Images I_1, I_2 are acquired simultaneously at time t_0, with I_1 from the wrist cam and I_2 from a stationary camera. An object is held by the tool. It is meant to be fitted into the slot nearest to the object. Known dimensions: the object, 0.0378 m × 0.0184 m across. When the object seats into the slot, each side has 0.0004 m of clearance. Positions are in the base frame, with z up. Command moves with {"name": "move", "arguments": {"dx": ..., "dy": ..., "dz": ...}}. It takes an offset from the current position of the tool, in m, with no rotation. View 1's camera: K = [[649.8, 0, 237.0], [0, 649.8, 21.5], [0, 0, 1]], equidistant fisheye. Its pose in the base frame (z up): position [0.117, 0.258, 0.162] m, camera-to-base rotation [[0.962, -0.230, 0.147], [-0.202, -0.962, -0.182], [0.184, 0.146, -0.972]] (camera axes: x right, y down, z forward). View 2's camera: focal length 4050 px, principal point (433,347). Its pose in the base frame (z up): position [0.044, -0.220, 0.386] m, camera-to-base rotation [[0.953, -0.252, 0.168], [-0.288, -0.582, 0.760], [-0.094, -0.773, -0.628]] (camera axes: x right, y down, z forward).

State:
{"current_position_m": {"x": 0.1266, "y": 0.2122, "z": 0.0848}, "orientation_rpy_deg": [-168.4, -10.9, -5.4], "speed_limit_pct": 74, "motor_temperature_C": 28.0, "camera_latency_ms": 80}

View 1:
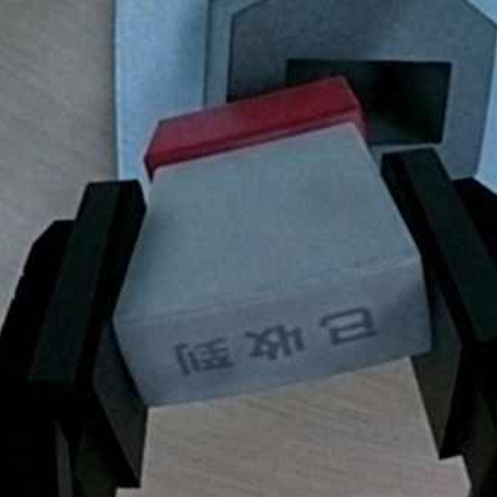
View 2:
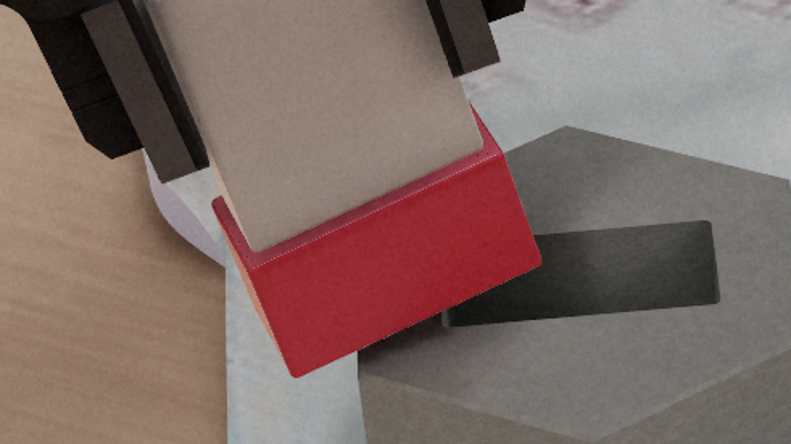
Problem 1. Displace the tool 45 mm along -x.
{"name": "move", "arguments": {"dx": -0.0450, "dy": 0.0000, "dz": 0.0000}}
